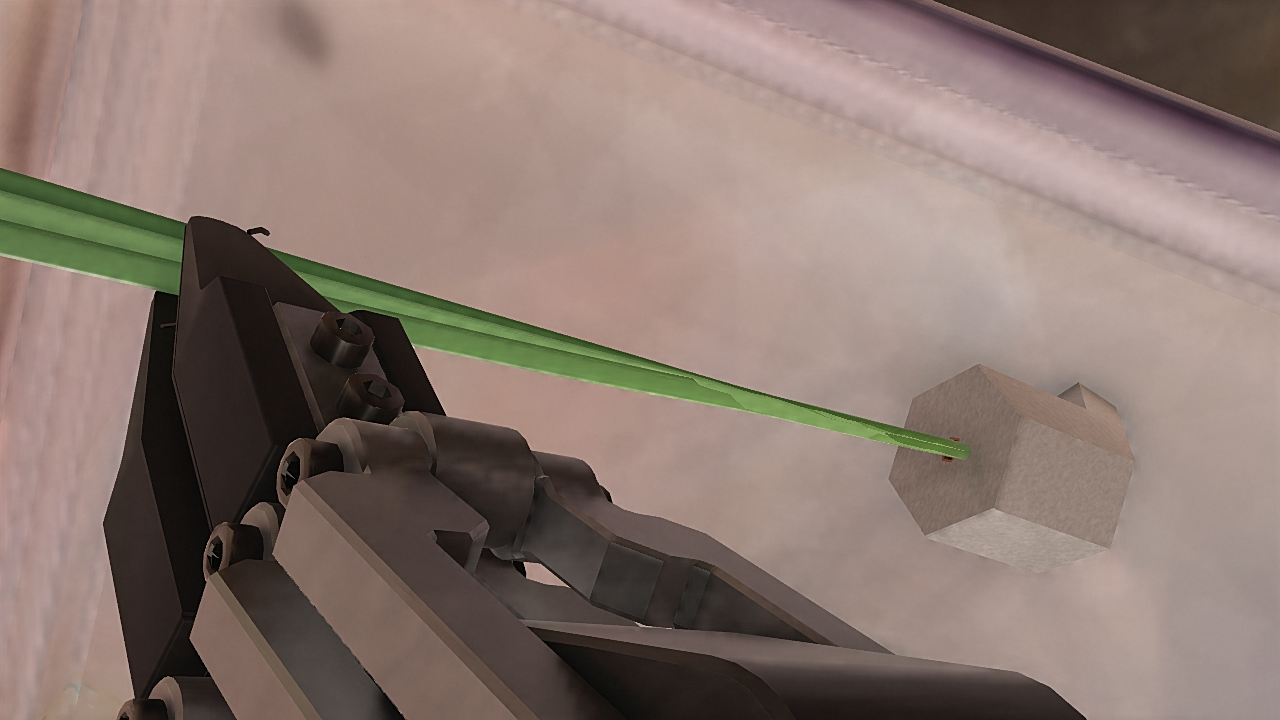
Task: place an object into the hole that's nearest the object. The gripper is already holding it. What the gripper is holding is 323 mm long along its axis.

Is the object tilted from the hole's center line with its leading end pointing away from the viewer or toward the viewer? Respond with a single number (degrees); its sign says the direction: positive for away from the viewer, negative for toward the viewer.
+10
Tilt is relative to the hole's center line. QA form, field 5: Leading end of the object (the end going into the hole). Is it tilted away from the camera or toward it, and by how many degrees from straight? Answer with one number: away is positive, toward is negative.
10°
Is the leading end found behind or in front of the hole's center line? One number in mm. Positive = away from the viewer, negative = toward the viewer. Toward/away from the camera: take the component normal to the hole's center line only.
-7
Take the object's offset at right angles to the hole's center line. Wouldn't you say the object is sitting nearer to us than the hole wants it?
Yes
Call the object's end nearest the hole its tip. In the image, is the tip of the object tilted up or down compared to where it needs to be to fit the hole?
up
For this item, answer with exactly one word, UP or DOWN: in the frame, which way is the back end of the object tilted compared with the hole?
DOWN
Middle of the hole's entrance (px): [950, 449]
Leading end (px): [966, 452]
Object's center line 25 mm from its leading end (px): [889, 432]
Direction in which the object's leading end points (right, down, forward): [0.77, 0.20, 0.61]
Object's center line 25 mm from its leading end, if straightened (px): [877, 419]
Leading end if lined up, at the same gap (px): [944, 447]
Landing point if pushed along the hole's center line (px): [972, 454]
